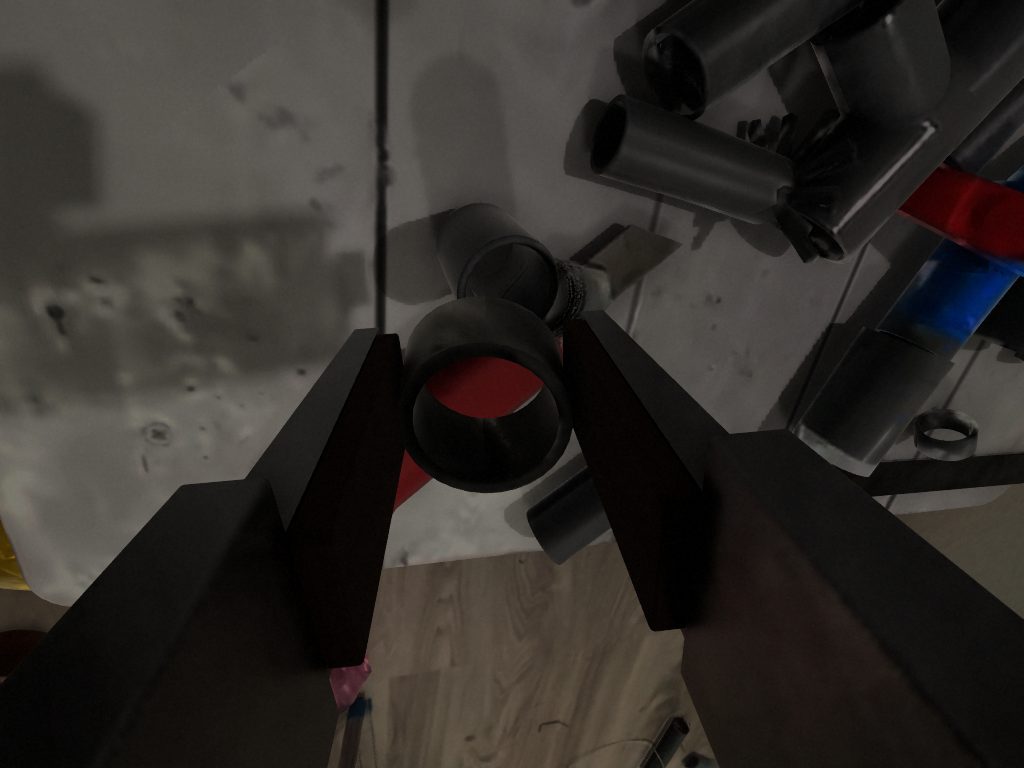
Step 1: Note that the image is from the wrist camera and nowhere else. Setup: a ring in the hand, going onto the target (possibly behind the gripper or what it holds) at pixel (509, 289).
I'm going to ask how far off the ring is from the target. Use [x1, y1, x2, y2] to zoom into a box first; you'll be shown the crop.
[300, 110, 710, 520]
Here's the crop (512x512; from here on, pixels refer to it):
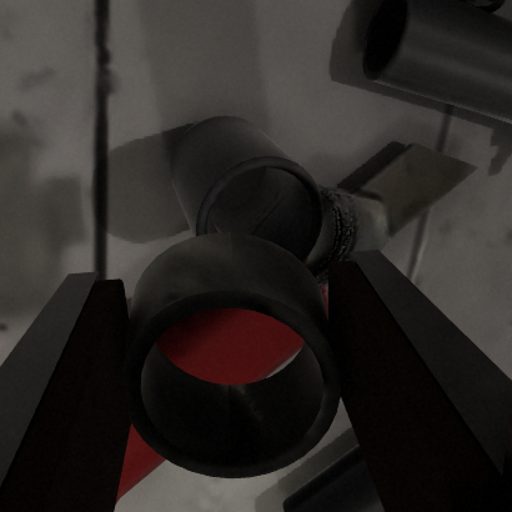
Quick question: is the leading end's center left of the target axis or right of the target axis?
left
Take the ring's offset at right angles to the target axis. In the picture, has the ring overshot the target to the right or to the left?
It has overshot to the left.
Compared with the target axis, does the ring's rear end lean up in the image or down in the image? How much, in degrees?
1° down
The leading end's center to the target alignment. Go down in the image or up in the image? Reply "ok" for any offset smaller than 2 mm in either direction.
ok
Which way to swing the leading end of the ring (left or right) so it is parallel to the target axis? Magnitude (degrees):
10° left
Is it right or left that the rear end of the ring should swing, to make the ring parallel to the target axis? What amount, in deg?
10° right
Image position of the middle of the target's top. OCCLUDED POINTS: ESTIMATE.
(261, 224)
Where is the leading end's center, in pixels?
(229, 317)
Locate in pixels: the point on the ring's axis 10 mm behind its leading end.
(232, 355)
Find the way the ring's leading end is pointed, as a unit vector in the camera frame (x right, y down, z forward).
[-0.08, -0.50, 0.86]
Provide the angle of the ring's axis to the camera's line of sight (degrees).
28
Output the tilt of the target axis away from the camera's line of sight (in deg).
24
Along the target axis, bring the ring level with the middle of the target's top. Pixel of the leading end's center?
(187, 230)
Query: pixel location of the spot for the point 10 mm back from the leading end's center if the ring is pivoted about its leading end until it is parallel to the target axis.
(246, 352)
